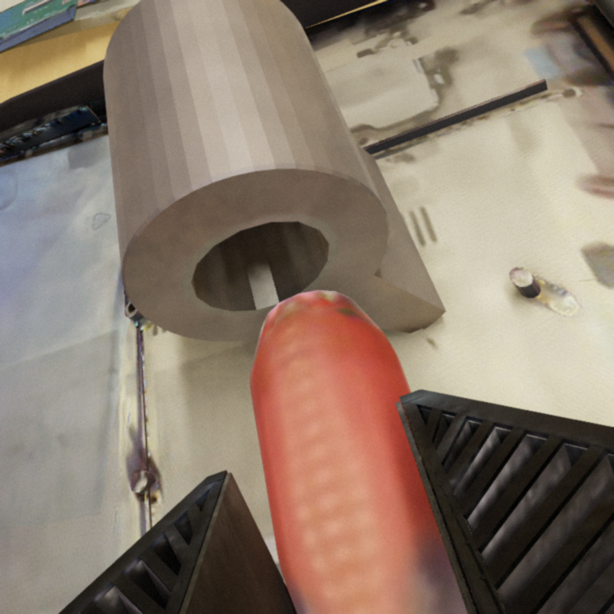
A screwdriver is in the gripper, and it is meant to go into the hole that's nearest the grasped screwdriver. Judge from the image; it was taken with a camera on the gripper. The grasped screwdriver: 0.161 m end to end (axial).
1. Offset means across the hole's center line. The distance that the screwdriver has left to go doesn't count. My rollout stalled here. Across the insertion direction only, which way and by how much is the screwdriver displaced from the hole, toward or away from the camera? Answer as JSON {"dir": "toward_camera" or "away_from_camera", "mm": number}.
{"dir": "toward_camera", "mm": 0.6}
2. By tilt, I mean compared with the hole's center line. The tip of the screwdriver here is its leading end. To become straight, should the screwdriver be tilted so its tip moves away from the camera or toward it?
It should be tilted so its tip moves toward the camera.
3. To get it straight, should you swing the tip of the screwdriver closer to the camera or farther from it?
closer
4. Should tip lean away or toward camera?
toward
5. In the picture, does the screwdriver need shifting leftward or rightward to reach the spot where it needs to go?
It needs shifting leftward.
